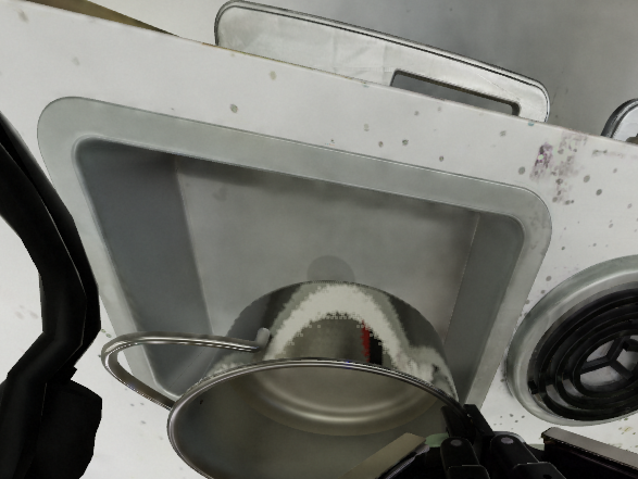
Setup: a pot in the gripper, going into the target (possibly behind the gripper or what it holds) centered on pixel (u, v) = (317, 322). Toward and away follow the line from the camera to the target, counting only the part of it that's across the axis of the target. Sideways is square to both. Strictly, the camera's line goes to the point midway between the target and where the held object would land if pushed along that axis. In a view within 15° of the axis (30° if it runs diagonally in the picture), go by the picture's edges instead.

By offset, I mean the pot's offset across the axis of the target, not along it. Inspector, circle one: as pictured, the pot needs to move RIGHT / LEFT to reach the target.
Left
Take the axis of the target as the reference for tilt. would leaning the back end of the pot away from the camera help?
no
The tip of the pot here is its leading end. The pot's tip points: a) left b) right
a
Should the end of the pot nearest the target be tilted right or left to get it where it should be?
right
